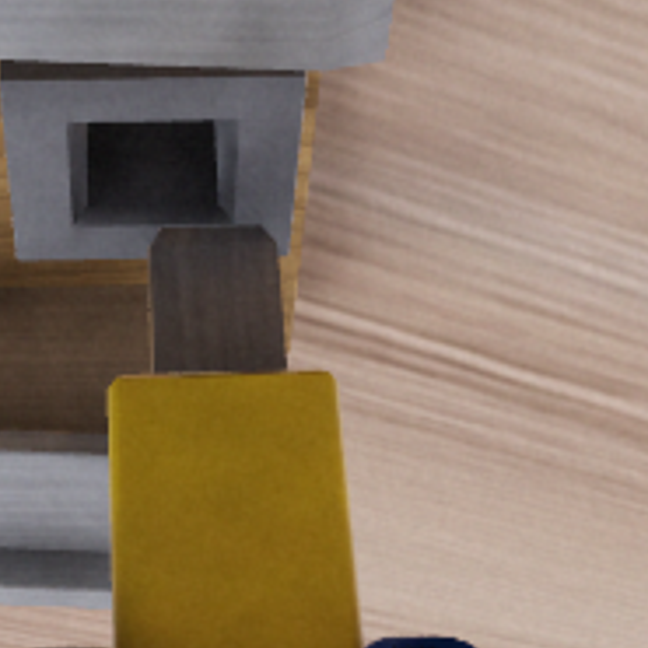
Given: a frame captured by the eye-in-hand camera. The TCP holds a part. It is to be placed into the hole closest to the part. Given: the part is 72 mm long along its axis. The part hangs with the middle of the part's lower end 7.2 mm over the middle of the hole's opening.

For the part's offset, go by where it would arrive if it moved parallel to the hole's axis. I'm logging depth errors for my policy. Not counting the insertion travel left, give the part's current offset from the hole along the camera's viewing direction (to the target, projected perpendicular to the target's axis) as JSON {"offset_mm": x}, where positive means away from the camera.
{"offset_mm": 3.4}

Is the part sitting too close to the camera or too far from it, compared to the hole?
Too far

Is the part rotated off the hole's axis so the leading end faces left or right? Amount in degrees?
1° left

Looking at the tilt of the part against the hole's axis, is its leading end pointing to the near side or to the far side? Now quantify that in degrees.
1° to the near side

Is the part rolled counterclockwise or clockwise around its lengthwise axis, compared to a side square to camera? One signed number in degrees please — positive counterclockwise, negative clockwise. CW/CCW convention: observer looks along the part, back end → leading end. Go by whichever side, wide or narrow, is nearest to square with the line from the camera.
-3

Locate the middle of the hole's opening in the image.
[153, 175]

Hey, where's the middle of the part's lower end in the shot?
[210, 254]

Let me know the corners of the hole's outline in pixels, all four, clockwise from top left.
[72, 126], [233, 123], [228, 220], [77, 223]

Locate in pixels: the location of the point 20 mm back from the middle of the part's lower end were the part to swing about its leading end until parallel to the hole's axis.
[218, 433]

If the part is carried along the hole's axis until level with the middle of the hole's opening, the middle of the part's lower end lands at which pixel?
[207, 194]
